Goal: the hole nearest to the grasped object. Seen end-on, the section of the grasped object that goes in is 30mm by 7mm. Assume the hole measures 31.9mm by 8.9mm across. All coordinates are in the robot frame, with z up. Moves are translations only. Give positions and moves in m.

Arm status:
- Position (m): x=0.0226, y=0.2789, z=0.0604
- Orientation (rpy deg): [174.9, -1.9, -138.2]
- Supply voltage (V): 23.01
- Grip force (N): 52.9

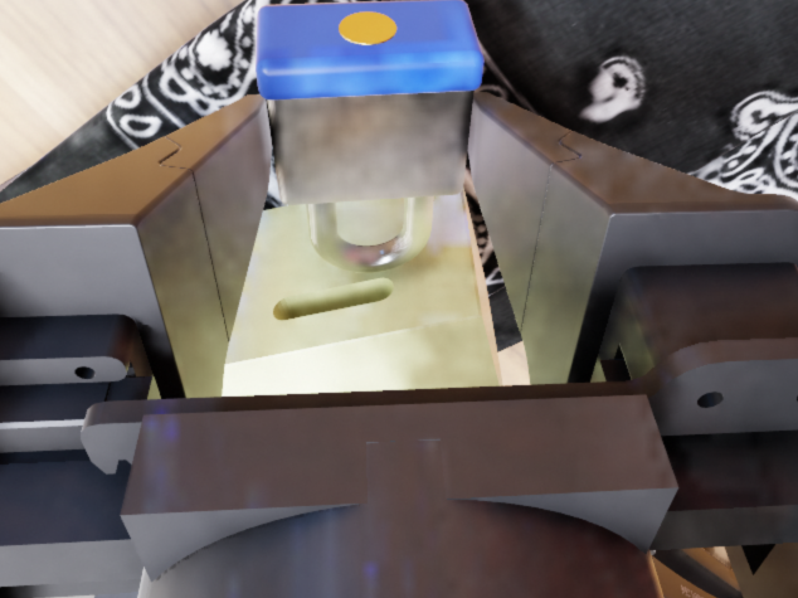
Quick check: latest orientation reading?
[174.9, -1.9, -138.2]
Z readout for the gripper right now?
0.0604
